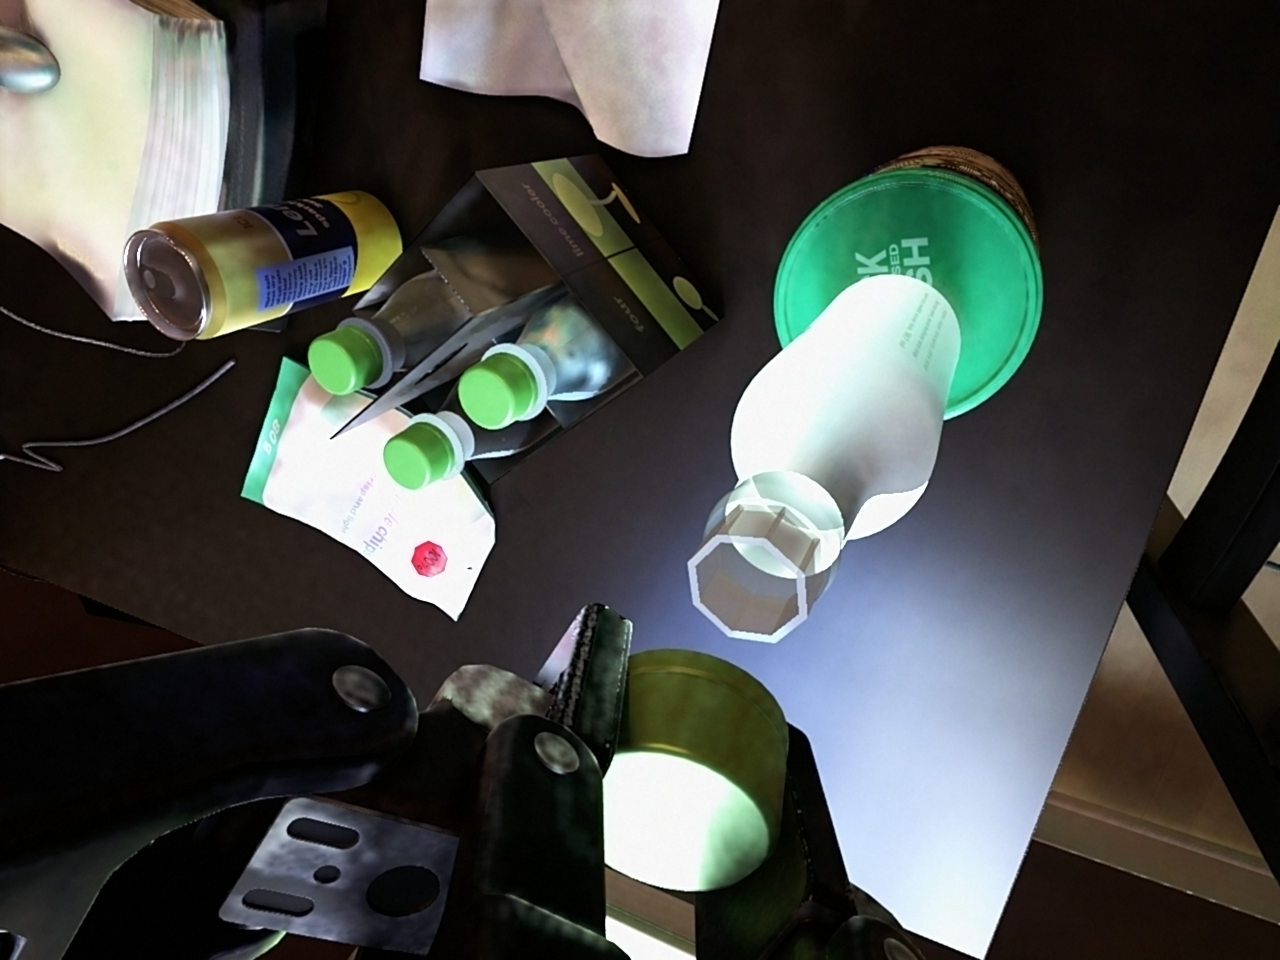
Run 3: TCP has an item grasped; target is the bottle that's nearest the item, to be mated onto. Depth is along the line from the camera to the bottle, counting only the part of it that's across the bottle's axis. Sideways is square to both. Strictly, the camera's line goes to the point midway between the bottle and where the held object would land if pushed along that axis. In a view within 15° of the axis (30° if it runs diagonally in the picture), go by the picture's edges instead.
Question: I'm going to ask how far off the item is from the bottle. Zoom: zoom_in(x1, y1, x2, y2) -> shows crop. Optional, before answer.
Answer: zoom_in(480, 480, 960, 960)
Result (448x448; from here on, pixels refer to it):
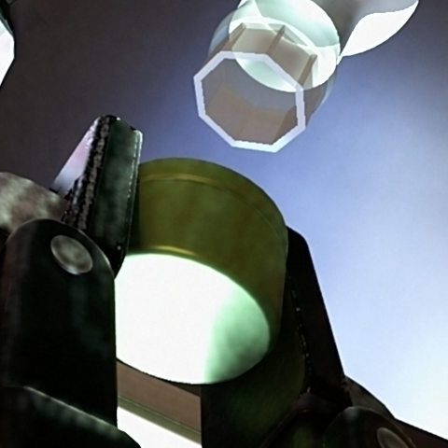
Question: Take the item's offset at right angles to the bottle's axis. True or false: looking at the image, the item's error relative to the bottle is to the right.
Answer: True
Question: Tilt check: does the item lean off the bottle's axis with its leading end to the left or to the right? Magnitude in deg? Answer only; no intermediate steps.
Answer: Left, 12°
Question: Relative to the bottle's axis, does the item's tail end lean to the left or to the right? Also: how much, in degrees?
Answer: Right, 12°
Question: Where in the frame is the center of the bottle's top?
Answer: (248, 102)
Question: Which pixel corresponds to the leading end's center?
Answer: (193, 227)
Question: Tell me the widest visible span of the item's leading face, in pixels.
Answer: 189 px
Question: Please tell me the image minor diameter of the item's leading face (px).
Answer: 129 px
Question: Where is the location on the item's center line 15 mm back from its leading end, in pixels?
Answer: (173, 315)
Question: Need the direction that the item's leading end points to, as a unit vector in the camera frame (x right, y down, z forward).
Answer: [0.22, -0.50, 0.84]
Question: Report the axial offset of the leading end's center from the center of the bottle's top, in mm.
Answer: 33.4 mm
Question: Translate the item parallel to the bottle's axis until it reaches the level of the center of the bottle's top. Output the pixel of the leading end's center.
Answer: (259, 107)
